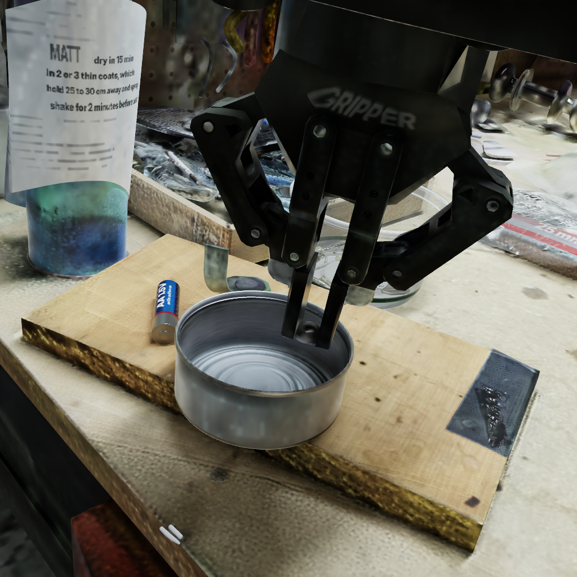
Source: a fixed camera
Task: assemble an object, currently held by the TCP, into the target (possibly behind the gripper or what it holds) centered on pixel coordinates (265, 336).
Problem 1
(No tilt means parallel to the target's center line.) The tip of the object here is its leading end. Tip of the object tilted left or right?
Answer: Left
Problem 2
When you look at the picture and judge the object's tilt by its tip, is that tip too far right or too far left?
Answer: The tip is too far left.
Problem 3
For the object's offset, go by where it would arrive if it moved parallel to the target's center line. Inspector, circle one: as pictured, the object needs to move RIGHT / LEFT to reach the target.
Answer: Left
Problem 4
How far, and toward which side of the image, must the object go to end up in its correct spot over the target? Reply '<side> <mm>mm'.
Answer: left 19.5mm
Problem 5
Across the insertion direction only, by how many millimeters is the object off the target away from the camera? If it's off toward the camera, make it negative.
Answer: -2.5 mm
